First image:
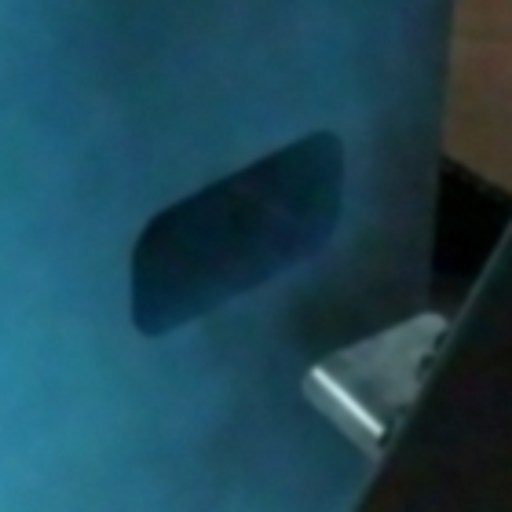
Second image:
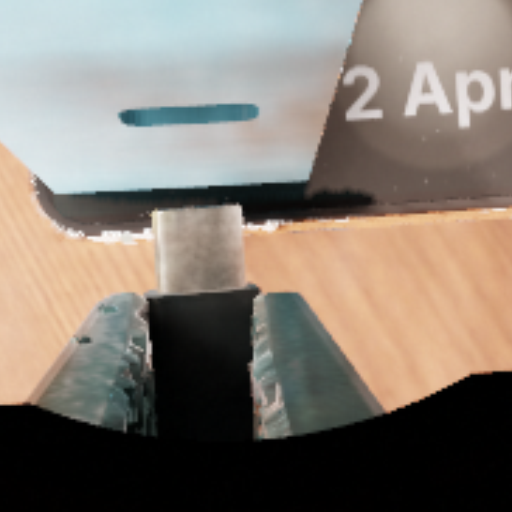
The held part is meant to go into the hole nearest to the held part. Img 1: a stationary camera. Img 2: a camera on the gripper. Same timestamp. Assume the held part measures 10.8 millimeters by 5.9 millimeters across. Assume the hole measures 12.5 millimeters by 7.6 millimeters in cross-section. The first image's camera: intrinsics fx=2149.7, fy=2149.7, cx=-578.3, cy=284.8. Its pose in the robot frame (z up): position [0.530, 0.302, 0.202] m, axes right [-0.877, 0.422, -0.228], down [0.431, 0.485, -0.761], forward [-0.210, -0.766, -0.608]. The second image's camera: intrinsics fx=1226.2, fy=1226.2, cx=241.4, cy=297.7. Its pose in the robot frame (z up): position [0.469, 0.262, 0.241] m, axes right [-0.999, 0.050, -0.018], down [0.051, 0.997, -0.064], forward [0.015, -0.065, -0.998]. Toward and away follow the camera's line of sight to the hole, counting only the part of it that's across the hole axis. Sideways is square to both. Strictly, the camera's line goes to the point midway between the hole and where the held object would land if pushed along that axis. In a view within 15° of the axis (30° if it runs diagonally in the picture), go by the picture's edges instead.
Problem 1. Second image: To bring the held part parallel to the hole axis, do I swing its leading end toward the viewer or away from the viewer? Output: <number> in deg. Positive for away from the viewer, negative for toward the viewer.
12.1
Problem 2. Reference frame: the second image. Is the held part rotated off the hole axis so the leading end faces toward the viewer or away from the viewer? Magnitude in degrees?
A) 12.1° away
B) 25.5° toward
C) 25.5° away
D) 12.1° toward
D
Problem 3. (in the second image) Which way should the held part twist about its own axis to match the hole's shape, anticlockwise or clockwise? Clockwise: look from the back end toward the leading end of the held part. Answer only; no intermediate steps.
anticlockwise
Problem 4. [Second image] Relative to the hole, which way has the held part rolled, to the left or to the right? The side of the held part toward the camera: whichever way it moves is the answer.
right
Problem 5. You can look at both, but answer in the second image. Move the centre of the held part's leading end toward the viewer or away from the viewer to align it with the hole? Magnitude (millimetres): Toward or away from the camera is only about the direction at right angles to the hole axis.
toward, 2.0 mm
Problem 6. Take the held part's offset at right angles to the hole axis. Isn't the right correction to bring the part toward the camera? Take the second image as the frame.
Yes
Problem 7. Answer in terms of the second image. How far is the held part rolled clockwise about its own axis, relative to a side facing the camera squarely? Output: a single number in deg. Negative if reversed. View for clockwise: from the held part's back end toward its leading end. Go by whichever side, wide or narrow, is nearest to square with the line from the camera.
8.1
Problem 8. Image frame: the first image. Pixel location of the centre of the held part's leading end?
[367, 350]
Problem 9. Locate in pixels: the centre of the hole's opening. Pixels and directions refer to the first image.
[238, 234]
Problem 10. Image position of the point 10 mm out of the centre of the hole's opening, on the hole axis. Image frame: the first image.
[401, 341]
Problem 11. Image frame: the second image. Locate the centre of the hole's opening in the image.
[189, 115]
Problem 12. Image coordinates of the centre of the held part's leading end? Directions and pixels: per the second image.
[196, 207]
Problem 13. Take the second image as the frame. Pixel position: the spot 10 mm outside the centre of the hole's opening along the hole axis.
[194, 226]
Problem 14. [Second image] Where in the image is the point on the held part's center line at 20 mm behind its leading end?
[210, 422]
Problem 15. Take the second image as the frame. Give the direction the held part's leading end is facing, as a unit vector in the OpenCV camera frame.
[-0.06, -0.99, -0.15]
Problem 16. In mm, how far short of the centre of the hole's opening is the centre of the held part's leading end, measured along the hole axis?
8.0 mm
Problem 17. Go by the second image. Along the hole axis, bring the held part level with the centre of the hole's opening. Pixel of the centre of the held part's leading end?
[192, 120]
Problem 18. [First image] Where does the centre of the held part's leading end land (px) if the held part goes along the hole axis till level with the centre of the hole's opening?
[240, 265]
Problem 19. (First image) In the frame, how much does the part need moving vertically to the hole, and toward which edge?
1.1 mm, toward the top edge
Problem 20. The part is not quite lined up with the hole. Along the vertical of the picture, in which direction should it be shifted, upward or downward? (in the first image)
Upward
